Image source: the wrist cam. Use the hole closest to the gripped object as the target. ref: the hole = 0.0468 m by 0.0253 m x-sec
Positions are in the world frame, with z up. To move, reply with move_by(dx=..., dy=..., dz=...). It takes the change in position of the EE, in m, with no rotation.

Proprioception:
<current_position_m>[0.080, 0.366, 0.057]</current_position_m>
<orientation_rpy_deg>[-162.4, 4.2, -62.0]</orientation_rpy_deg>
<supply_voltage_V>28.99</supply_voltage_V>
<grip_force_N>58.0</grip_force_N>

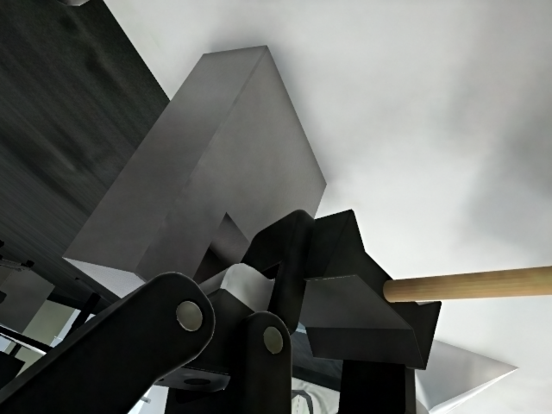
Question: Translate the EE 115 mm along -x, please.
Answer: move_by(dx=-0.115, dy=0.000, dz=0.000)
